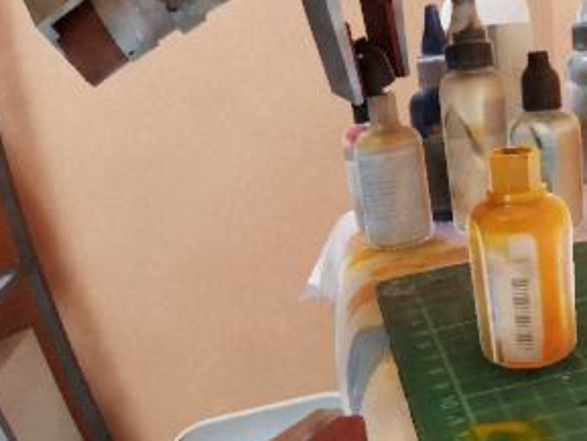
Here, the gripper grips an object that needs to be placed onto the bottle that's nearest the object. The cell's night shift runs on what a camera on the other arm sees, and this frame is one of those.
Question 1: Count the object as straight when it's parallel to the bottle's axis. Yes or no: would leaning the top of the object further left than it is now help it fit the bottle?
no

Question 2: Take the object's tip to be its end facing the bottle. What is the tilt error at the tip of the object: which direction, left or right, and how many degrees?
Right, 17°

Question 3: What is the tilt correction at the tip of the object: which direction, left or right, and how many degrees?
Left, 17°

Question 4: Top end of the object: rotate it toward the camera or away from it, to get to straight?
Away
